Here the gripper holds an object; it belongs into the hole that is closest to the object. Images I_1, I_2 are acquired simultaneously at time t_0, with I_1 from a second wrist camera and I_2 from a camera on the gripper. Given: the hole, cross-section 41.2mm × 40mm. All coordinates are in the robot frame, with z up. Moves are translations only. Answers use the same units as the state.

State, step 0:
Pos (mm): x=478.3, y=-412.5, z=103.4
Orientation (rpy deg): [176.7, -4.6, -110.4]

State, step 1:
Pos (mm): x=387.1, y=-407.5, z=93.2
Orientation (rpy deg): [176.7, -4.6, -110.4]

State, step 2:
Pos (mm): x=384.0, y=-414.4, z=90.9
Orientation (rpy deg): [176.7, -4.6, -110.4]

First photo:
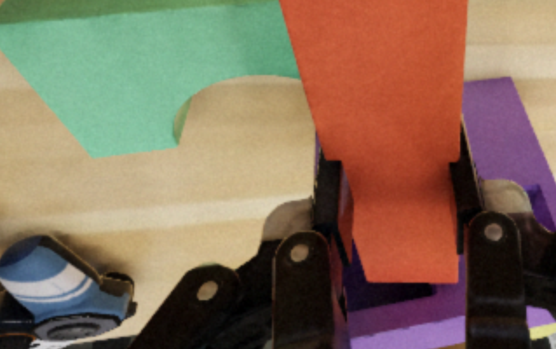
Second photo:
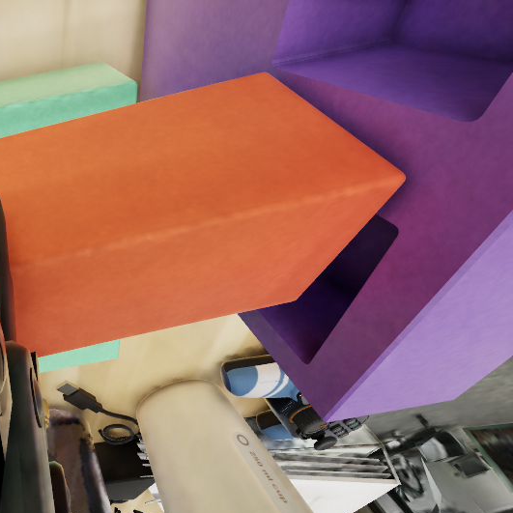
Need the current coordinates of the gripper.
x=384.0, y=-414.4, z=90.9
